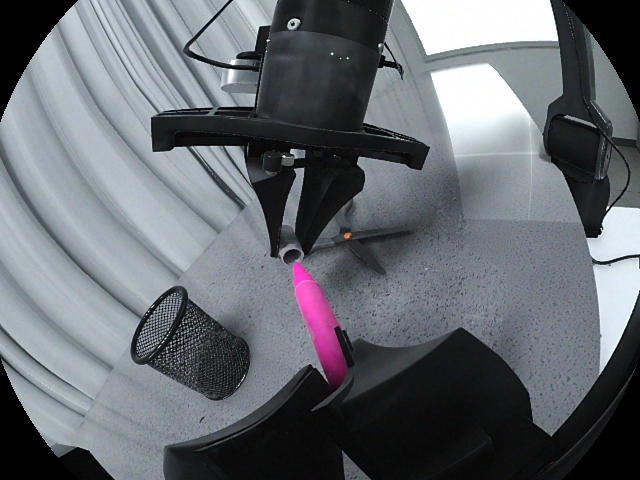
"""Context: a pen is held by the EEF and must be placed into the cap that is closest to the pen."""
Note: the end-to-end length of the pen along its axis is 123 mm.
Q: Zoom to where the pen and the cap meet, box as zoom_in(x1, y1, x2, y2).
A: zoom_in(240, 210, 340, 310)
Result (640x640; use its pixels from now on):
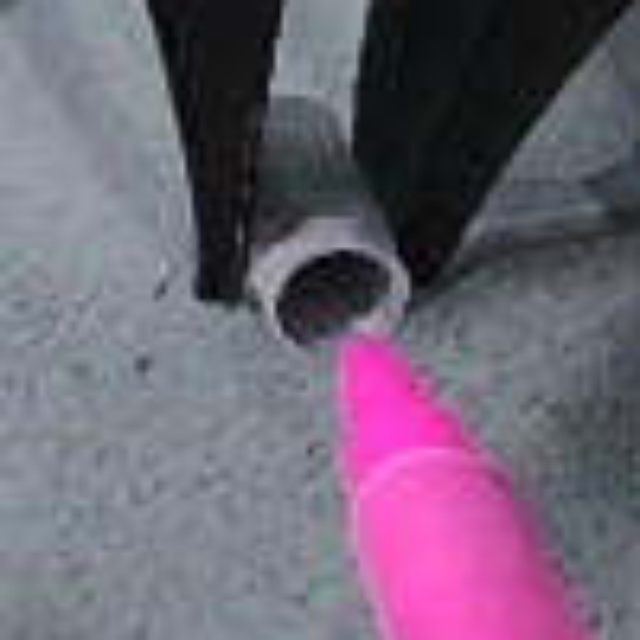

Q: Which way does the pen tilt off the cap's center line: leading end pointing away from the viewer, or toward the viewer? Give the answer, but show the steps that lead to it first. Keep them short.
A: If it were straight, the pen would be seen about 38° from end-on
It's seen about 40° from end-on
Its rear end leans 40 - 38 = 2° away from the viewer, so its leading end points toward the viewer
=> Toward

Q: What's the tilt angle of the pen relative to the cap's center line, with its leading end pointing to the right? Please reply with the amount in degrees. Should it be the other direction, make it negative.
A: 0

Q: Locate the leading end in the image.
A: (357, 339)

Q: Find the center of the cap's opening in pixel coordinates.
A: (336, 302)

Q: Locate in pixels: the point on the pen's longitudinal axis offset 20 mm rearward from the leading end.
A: (411, 471)

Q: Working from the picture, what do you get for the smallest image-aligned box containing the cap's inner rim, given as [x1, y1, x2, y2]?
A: [275, 250, 396, 353]

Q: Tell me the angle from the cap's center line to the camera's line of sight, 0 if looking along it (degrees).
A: 36

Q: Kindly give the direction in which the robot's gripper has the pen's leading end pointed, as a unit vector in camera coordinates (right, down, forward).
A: [-0.32, -0.52, 0.79]

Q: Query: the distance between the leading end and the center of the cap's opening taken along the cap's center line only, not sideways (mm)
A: 4.0

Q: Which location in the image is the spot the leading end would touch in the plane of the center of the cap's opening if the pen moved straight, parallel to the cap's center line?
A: (348, 317)

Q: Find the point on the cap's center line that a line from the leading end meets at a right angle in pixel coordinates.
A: (345, 325)

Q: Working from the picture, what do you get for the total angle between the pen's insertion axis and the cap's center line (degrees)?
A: 2

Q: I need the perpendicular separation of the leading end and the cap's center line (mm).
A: 2.3
